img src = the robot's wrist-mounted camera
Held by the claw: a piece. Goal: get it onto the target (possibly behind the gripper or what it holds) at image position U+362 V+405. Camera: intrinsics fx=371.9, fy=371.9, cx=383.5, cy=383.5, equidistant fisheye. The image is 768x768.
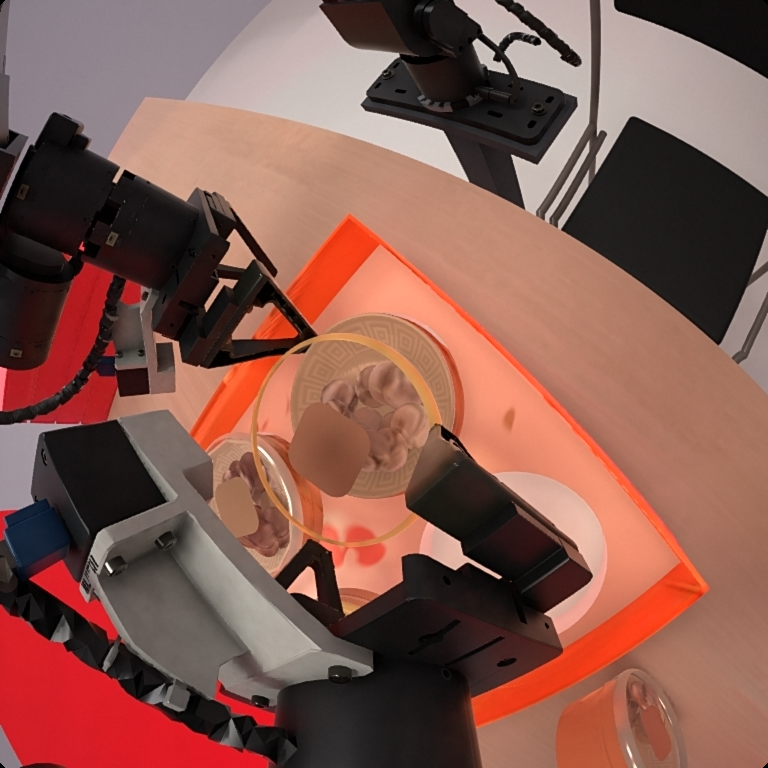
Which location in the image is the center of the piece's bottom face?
(343, 440)

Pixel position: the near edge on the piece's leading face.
(447, 438)

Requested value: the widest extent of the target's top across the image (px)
186

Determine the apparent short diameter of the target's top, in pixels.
163

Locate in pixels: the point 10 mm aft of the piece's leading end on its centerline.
(334, 443)

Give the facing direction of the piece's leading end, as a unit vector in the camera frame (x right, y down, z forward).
[0.38, 0.01, 0.93]

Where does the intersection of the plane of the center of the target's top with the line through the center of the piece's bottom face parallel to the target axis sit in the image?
(358, 439)

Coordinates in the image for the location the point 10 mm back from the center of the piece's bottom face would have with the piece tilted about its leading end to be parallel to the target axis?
(333, 441)

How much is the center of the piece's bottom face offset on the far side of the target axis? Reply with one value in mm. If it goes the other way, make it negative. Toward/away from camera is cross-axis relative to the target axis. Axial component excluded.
3.4

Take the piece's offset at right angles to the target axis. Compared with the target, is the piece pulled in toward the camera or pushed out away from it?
Pushed out

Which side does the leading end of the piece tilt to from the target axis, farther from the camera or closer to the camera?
Farther

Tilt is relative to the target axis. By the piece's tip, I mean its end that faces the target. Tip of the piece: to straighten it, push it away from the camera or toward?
Toward
